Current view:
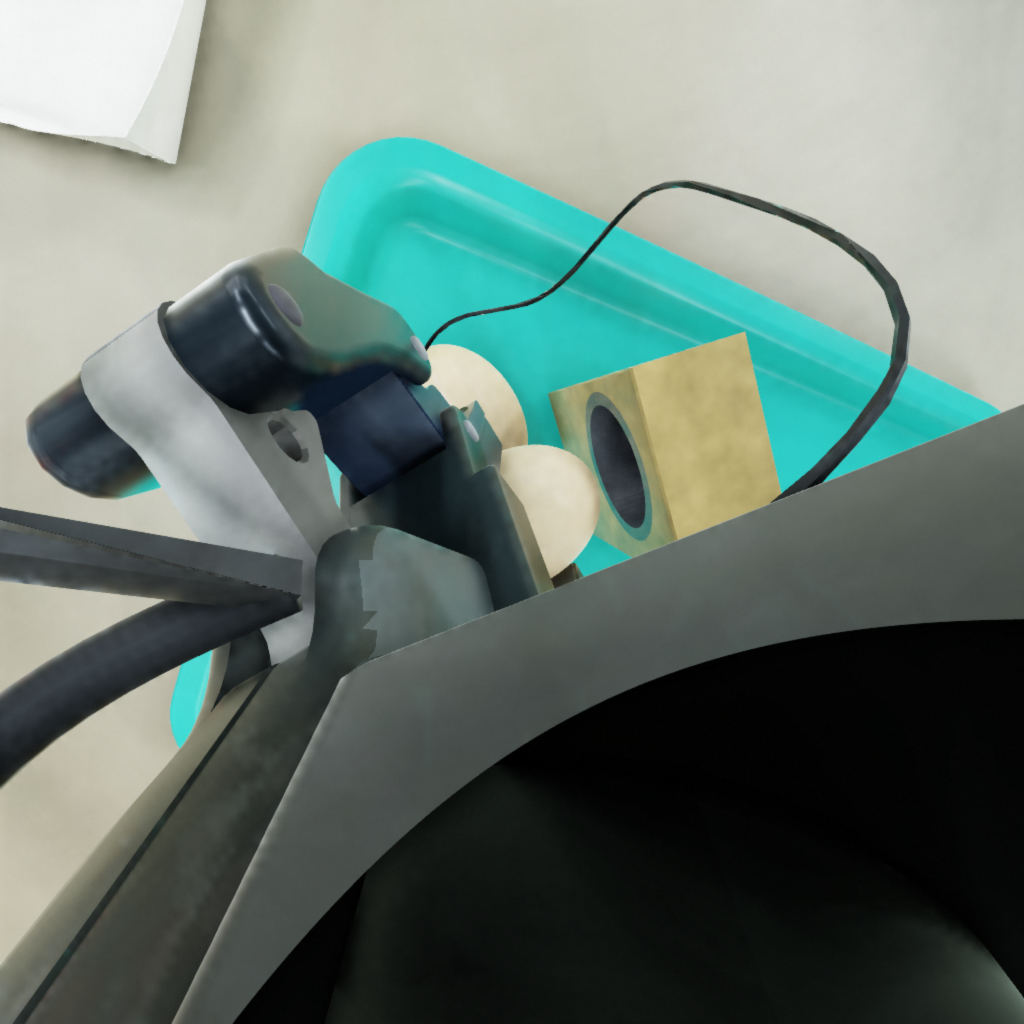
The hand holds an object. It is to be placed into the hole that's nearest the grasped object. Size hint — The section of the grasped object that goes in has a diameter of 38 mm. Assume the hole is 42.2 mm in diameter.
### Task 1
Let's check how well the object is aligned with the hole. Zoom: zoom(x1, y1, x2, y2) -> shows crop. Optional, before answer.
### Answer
zoom(460, 370, 710, 620)
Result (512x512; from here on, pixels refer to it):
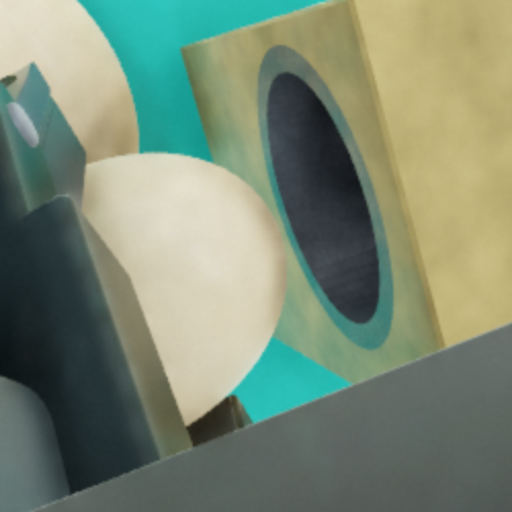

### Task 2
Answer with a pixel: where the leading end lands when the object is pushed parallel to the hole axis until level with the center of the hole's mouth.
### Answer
(334, 191)

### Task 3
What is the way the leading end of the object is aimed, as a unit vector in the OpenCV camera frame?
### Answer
[0.86, -0.51, 0.05]

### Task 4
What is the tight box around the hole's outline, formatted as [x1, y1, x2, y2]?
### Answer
[267, 72, 379, 323]

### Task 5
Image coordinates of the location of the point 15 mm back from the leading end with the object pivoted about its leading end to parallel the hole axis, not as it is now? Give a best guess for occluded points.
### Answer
(176, 243)

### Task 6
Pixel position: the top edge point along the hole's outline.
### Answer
(277, 74)

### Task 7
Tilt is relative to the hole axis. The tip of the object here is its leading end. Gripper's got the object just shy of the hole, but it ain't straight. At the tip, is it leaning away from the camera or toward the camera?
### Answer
Toward

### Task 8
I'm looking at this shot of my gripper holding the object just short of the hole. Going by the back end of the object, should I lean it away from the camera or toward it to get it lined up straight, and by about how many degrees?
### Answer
Toward the camera, 3°

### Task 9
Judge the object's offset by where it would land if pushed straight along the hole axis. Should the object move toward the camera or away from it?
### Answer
away

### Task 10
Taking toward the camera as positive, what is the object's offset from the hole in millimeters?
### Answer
9 mm

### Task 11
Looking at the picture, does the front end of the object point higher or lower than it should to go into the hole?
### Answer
higher

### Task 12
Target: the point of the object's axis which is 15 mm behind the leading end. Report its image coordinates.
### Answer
(184, 263)

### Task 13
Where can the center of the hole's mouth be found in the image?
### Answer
(319, 199)

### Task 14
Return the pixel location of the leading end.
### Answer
(268, 213)

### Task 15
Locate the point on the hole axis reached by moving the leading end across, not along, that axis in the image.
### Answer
(256, 220)

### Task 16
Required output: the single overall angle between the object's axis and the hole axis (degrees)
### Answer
13°
